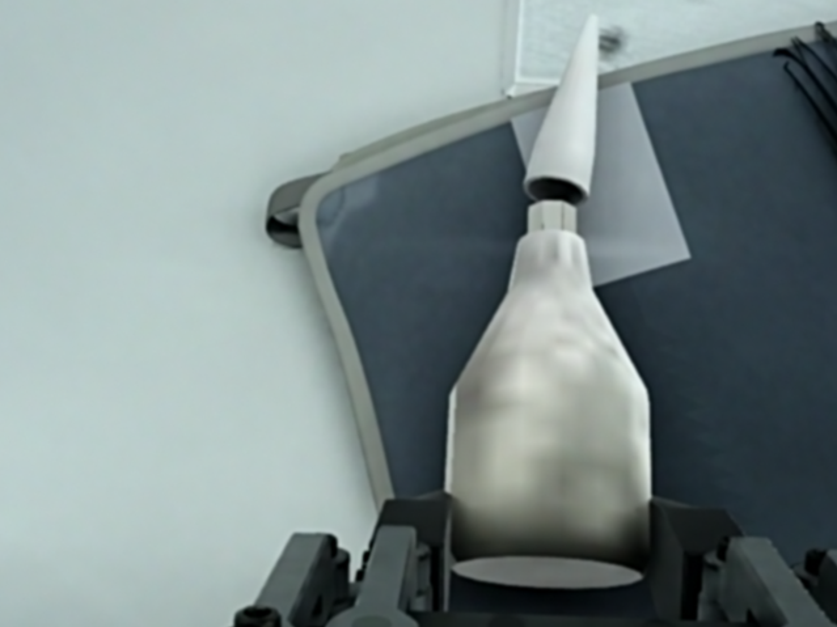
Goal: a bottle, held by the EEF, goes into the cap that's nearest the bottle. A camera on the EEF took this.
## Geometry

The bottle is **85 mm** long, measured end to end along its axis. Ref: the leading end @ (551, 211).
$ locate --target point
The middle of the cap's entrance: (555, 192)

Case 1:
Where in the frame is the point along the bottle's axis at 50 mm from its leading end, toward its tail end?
(548, 412)
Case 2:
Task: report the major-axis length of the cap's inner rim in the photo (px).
56 px
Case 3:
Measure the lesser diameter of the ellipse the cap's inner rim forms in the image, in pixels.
26 px
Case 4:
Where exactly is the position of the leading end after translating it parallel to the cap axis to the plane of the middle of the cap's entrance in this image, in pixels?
(555, 193)
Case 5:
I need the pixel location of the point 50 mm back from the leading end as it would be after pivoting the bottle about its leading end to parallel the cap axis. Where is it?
(509, 409)
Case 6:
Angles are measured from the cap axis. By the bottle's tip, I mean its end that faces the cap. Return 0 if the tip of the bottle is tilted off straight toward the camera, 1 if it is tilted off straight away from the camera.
1
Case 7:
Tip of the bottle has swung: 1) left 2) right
1
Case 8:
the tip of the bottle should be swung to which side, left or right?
right
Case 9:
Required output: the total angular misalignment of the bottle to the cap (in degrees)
10°
